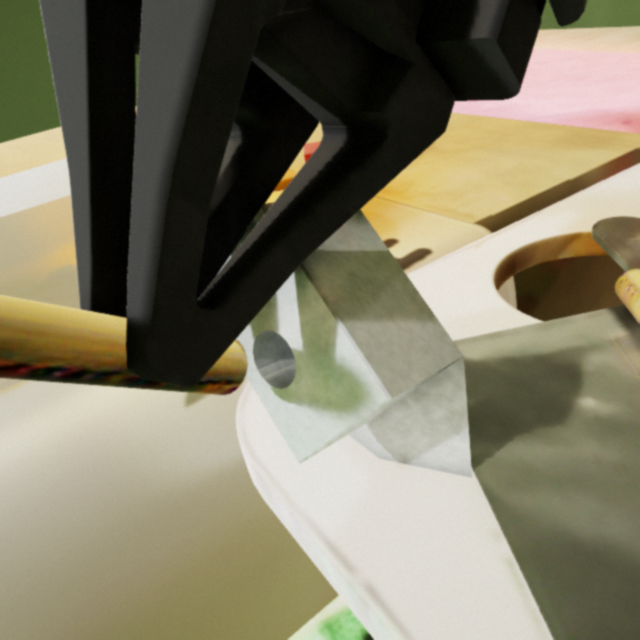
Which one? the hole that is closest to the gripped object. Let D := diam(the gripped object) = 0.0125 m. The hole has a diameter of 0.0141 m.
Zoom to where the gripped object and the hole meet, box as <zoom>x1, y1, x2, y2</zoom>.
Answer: <zoom>0, 170, 370, 540</zoom>
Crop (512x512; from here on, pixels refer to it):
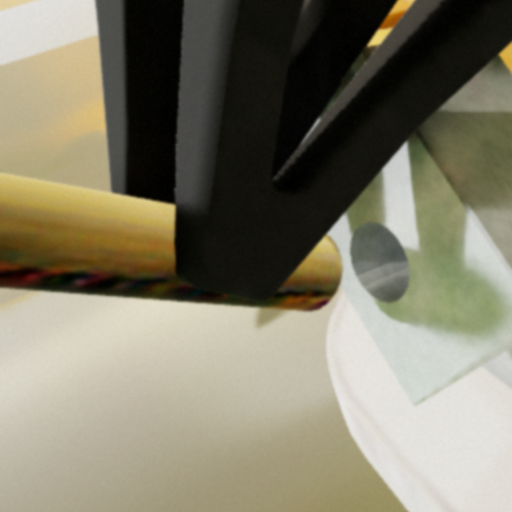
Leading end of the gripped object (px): [316, 271]
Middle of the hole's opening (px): [378, 262]
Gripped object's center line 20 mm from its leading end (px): [213, 258]
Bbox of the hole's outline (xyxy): [350, 222, 409, 302]
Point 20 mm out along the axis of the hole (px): [284, 301]
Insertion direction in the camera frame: [0.66, -0.25, 0.71]
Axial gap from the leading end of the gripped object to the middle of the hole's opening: 13.4 mm
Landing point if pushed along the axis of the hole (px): [377, 247]
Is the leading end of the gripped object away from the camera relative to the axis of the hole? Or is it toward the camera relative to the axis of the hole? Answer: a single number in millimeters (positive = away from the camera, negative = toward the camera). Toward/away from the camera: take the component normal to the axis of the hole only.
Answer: -1.2
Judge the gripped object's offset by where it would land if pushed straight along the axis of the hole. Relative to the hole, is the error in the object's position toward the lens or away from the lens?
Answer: Toward the lens
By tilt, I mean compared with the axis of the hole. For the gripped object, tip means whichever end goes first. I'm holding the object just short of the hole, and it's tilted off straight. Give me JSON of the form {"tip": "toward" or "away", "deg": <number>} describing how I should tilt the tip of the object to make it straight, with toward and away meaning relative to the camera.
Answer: {"tip": "toward", "deg": 13}
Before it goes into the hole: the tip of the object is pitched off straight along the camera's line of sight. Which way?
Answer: Away from the lens
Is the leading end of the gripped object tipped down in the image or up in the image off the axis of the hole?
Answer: Down
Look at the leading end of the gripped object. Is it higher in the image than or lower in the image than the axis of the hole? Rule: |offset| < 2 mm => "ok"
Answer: Higher
